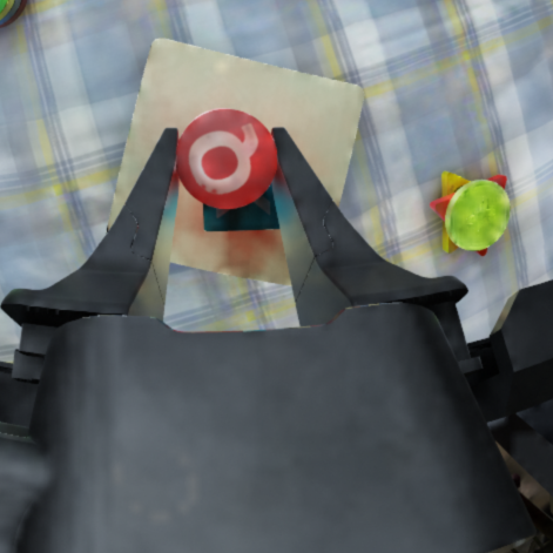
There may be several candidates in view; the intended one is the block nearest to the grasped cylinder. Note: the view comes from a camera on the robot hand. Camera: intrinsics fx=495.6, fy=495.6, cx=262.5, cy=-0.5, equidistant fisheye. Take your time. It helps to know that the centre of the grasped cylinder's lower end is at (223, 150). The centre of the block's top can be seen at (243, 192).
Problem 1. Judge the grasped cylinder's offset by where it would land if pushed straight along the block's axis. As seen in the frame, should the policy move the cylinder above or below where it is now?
Below

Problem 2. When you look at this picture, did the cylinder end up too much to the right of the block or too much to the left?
left
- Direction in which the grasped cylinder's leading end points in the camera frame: [-0.11, 0.21, 0.97]
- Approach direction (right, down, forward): [-0.11, 0.20, 0.97]

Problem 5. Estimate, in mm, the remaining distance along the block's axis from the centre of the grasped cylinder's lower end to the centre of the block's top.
Unclear when looking along the axis: probably 0 to 17 mm. A side view would settle it.
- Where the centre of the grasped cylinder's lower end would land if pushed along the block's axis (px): (223, 150)
